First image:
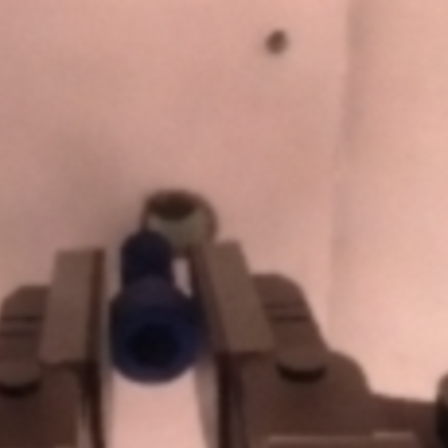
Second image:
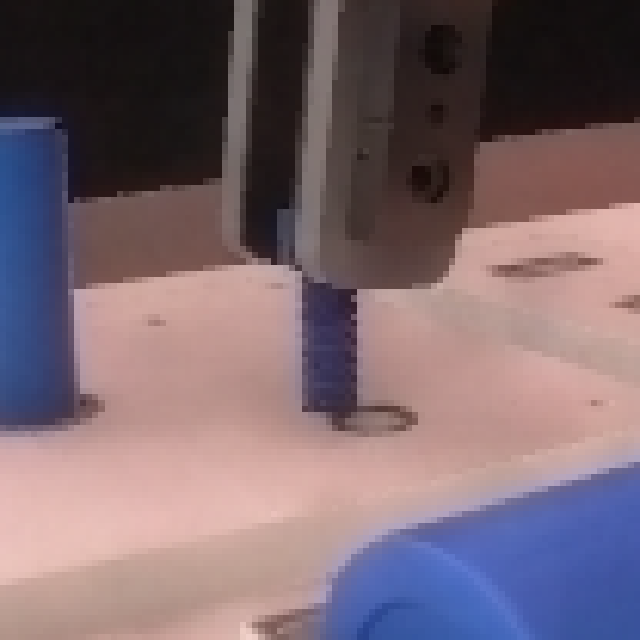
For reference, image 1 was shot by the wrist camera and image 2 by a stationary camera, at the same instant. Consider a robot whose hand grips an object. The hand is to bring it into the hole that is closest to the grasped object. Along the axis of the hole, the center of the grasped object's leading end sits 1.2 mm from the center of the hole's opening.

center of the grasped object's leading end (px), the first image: (145, 251)
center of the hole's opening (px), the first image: (176, 225)
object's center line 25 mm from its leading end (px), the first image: (151, 335)
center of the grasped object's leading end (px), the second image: (328, 406)
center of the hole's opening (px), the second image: (372, 418)
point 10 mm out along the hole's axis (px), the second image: (371, 347)
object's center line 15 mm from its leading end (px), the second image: (328, 299)
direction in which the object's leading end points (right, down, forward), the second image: [0.01, 0.98, 0.19]
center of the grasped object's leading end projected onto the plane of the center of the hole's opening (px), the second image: (329, 415)
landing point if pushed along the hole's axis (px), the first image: (145, 248)
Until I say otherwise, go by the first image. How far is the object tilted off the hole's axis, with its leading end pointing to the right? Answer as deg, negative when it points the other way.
0
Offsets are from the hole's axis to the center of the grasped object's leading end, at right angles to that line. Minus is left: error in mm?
-5.2 mm
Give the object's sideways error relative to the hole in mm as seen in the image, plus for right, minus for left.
-5.2 mm
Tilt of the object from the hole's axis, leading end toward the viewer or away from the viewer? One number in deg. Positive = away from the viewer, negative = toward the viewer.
+2
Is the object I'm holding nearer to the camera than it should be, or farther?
It's farther than it should be.
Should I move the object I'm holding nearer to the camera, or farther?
I should move it nearer.
